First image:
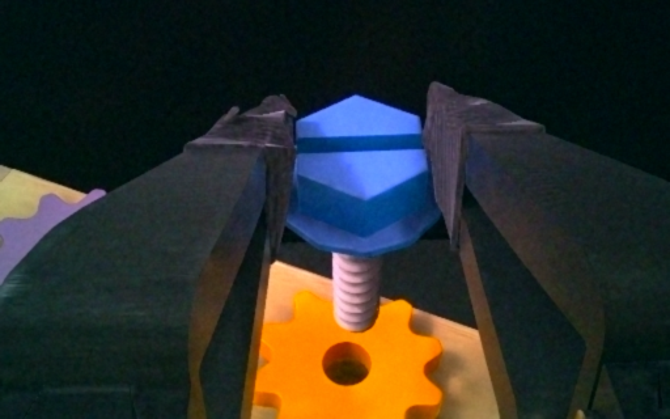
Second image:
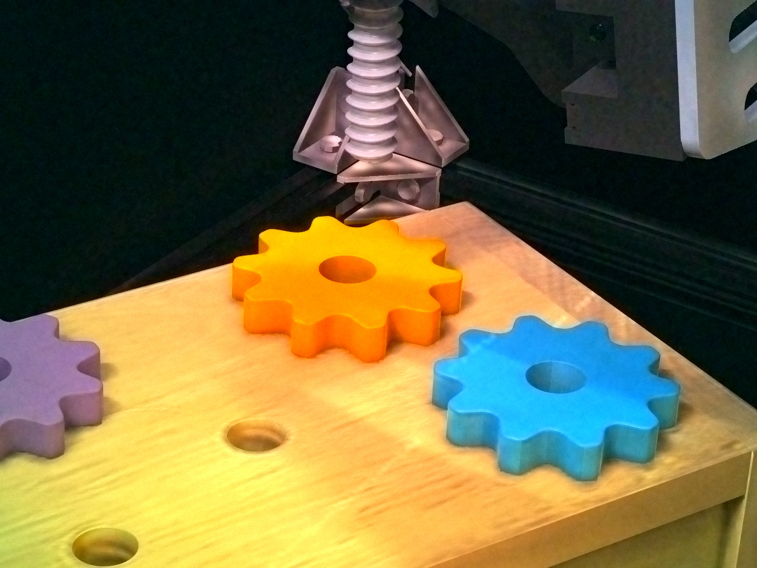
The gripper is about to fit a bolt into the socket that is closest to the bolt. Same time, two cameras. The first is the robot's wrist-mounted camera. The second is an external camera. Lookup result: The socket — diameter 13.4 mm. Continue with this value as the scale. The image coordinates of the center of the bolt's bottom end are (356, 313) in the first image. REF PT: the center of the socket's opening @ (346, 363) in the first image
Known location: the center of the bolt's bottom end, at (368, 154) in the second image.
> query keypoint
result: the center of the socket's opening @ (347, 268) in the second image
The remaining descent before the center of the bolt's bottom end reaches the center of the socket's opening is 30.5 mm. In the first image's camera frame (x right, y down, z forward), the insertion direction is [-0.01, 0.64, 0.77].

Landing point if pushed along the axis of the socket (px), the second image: (363, 270)
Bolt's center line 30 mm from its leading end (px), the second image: (373, 33)
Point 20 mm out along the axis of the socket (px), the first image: (348, 324)
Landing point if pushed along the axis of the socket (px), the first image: (353, 374)
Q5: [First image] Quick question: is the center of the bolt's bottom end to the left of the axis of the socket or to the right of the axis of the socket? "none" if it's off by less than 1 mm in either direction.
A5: Right
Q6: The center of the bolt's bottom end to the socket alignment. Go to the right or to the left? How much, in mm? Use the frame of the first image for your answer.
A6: Left, 2 mm
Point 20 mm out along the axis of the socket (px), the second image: (350, 193)
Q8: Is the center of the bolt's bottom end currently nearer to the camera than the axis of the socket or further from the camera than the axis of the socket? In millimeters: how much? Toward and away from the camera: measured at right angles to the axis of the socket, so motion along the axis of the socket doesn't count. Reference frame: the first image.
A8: Nearer, 3 mm
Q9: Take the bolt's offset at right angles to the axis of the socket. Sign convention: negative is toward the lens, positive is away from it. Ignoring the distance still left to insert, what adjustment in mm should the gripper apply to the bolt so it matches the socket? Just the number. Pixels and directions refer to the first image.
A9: 3
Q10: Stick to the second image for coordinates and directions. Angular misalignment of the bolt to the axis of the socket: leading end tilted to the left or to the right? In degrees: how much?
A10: 0 degrees
